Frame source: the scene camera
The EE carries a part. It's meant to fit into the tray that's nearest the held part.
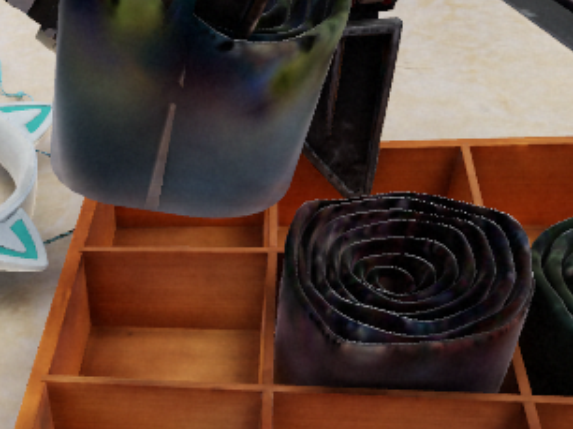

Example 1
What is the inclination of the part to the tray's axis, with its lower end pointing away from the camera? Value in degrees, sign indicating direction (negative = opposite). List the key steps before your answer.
If it were straight, the part would be seen about 61° from end-on
It's seen about 58° from end-on
Its top leans 61 - 58 = 3° towards the camera, so its lower end points away from the camera
Answer: 3
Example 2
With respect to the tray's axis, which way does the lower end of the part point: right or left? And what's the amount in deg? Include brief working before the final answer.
Lower end at (172, 145)
30 mm back along its center line: (188, 60)
If it were straight, that would be at (170, 57)
The difference has a component of 18.1 px right
At about 3.26 px/mm, that's 18.1 / 3.26 = 5.6 mm
Its top leans asin(5.6 / 30) = 11° that way, so its lower end points left
Answer: left, 11°
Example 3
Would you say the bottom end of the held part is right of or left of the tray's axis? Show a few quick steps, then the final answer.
Lower end at (172, 145), tray at (162, 311)
Gap along the axis ≈ 74.5 mm
Pushed straight in, it lands at (175, 313)
Its miss has a component of 12.4 px right
Scale that way ≈ 2.48 px/mm
Offset = 12.4 / 2.48 = 5.0 mm
Answer: right
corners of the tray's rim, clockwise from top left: (81, 251), (268, 252), (264, 385), (46, 376)
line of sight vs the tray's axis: 50°
